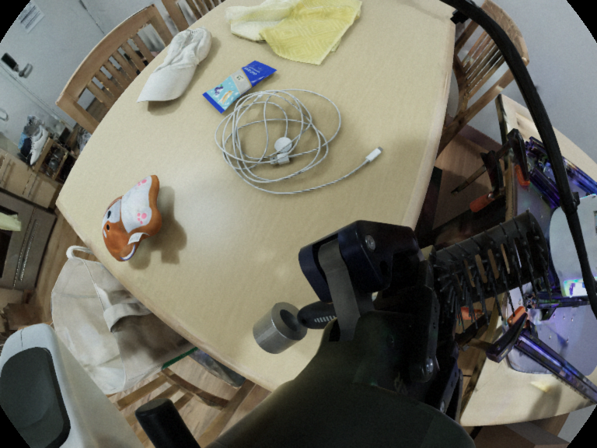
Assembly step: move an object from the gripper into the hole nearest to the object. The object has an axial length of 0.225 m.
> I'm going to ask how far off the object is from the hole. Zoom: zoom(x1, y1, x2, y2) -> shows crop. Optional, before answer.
zoom(260, 250, 360, 350)
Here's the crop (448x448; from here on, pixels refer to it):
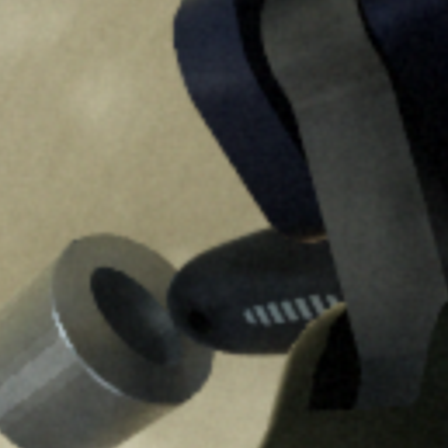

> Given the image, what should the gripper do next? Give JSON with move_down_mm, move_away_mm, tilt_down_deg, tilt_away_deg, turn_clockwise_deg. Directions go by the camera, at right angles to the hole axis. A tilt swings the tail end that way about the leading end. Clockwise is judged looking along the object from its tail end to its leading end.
{"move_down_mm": -4.8, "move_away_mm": -8.1, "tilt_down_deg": -19, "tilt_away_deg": 8, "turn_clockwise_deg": 0}
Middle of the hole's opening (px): (136, 316)
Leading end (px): (173, 313)
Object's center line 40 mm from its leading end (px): (308, 286)
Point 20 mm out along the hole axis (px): (190, 273)
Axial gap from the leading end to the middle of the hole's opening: 2.1 mm
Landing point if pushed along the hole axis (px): (168, 317)
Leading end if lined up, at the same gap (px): (142, 311)
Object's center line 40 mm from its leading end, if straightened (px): (286, 223)
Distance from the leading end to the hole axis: 9.4 mm
